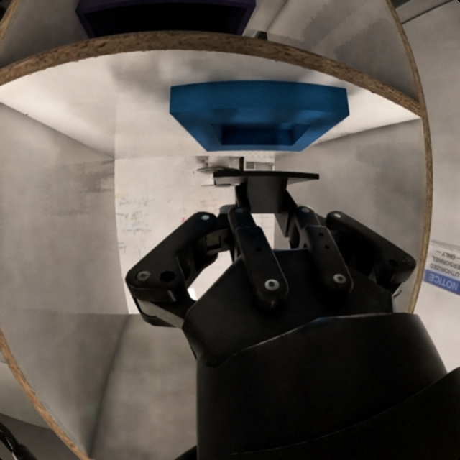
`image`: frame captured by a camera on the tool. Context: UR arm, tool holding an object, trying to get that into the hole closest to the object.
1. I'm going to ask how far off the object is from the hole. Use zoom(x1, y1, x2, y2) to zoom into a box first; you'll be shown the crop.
zoom(130, 10, 360, 240)
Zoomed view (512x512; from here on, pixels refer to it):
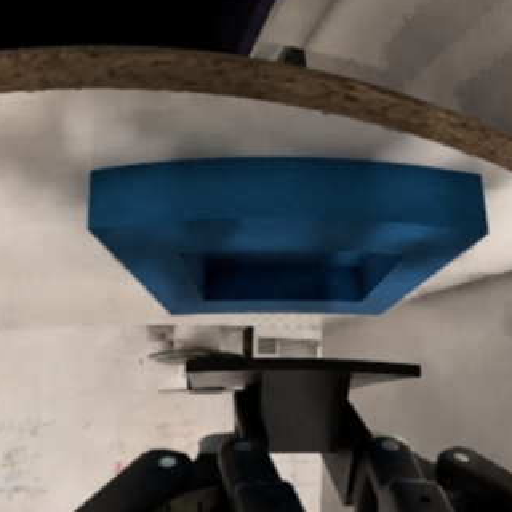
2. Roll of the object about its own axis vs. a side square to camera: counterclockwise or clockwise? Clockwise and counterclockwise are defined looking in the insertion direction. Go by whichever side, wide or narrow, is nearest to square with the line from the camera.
clockwise
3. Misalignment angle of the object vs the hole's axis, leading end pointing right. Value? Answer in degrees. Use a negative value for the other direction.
0
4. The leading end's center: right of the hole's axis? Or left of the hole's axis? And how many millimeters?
0.5 mm left
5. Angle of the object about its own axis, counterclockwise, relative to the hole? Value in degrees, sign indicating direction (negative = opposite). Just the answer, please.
-6
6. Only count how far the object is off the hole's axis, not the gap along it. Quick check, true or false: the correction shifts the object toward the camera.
False
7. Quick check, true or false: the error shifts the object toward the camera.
True
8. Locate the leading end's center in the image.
(288, 368)
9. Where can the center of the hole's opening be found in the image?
(287, 279)
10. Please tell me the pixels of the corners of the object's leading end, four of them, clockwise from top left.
(185, 355), (421, 361), (352, 378), (191, 377)
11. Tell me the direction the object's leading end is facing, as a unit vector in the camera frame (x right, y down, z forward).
[-0.01, -0.99, -0.14]
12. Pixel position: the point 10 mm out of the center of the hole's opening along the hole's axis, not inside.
(288, 306)
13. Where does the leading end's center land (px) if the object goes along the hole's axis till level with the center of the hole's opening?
(286, 272)
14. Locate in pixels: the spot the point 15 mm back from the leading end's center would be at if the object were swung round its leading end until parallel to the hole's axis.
(288, 412)
